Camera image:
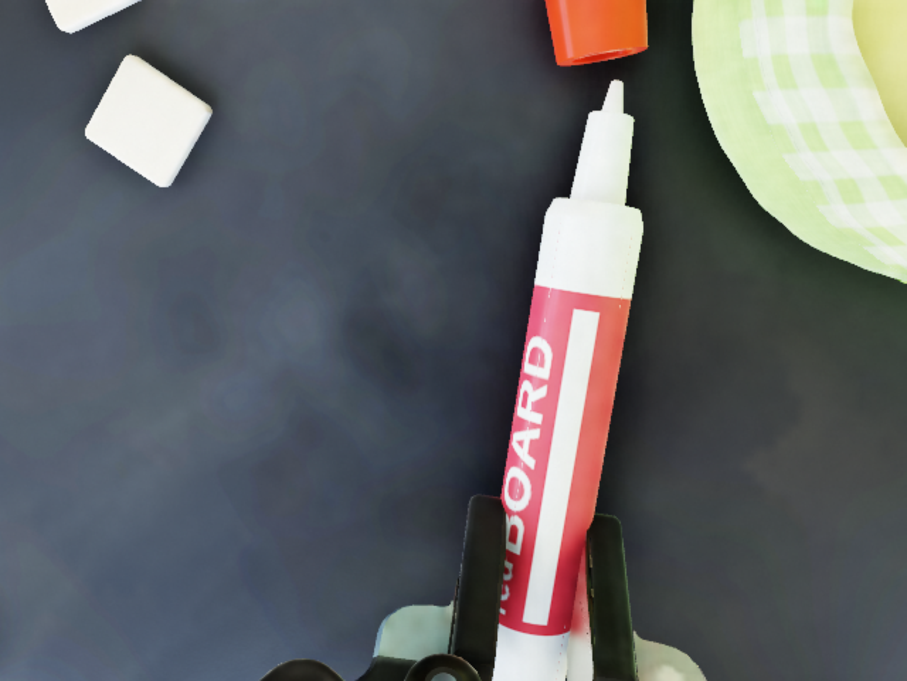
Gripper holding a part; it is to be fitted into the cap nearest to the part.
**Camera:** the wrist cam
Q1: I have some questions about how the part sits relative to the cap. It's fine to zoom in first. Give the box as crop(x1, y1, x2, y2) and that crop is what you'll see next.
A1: crop(480, 20, 720, 260)
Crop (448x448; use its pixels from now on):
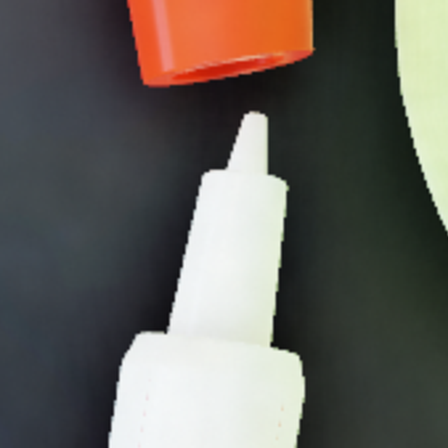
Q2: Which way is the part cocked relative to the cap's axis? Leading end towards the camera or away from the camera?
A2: away
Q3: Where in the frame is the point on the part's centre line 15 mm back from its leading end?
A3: (230, 271)
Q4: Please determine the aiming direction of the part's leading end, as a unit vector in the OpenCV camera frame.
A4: [0.14, -0.98, -0.12]
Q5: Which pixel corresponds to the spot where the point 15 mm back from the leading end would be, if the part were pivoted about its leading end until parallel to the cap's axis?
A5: (273, 271)
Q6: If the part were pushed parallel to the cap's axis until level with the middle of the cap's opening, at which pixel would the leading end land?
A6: (250, 64)
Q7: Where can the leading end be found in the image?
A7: (256, 114)
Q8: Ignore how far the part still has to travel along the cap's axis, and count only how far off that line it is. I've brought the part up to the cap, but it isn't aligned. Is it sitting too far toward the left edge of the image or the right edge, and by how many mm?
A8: The right edge, 2.2 mm
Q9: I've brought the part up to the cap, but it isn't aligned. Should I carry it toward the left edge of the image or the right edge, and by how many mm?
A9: The left edge, 2.2 mm
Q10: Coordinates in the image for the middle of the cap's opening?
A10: (227, 68)
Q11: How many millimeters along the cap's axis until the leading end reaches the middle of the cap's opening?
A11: 4.6 mm
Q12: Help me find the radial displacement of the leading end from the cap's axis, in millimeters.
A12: 2.2
